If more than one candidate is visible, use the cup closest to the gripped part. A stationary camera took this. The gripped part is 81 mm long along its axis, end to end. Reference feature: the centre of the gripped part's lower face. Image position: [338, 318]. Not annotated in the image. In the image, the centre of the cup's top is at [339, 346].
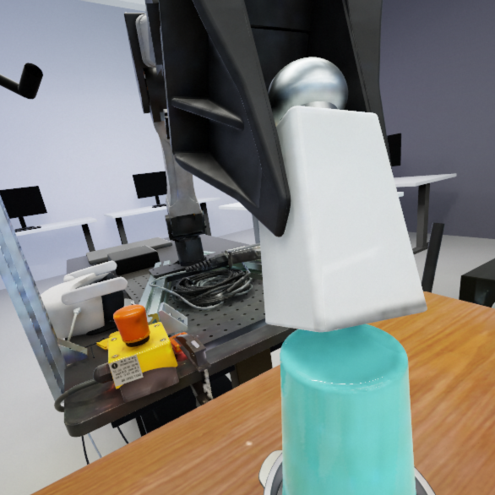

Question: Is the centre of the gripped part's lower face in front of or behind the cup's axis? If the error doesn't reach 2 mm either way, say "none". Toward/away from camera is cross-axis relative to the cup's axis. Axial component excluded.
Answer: none

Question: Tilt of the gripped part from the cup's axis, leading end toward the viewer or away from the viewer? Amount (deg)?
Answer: 20.7 degrees toward

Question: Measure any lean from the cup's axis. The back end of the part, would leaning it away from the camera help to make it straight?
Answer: No

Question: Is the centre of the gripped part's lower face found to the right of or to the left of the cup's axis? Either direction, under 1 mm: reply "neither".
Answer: neither

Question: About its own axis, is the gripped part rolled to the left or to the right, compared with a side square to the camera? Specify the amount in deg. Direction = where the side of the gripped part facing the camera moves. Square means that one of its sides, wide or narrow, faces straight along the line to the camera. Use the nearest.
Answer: 35.4 degrees right
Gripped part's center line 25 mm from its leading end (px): [326, 238]
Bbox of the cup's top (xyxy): [280, 318, 407, 388]
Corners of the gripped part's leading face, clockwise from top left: [264, 324], [348, 309], [431, 311], [321, 333]
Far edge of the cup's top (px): [338, 318]
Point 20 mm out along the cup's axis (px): [337, 288]
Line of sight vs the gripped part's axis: 82.8 degrees
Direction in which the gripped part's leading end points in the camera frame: [0.13, 0.99, -0.07]
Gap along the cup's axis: 10 mm
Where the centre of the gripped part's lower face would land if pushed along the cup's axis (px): [339, 346]
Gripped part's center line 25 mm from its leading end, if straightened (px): [334, 239]
